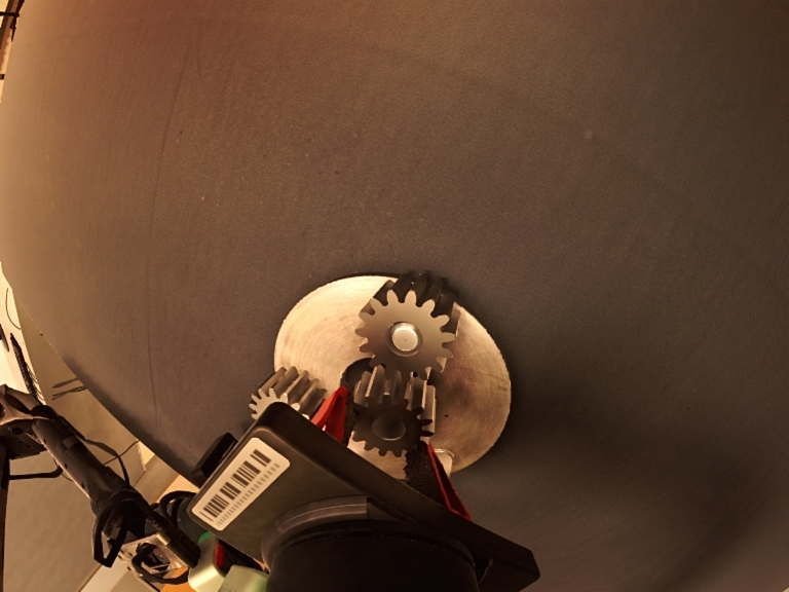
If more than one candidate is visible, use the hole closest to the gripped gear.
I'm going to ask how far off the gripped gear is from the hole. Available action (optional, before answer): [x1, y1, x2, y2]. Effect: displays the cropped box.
[250, 270, 490, 510]
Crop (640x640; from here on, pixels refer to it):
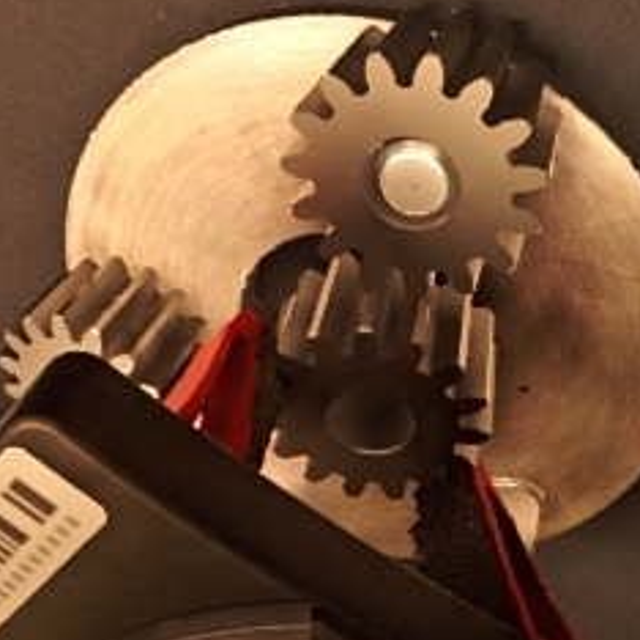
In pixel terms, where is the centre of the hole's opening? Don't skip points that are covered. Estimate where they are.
[354, 339]
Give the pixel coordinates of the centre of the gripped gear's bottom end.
[388, 334]
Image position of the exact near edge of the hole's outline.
[395, 246]
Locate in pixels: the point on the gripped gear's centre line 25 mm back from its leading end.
[369, 422]
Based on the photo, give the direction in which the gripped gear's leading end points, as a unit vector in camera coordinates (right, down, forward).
[0.13, -0.38, 0.92]
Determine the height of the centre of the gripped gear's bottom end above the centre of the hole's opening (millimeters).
5 mm
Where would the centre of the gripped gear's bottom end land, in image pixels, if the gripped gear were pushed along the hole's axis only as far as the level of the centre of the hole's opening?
[394, 320]
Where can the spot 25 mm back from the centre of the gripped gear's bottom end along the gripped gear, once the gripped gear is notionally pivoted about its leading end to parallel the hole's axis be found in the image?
[353, 415]
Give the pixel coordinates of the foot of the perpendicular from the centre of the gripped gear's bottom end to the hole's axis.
[348, 353]
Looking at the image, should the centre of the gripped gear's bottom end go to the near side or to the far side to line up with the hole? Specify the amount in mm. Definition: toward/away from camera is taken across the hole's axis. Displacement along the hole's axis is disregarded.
Far side, 9 mm
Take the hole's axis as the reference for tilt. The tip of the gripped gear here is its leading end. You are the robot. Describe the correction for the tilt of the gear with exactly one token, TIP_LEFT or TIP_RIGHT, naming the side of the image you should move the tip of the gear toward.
TIP_RIGHT
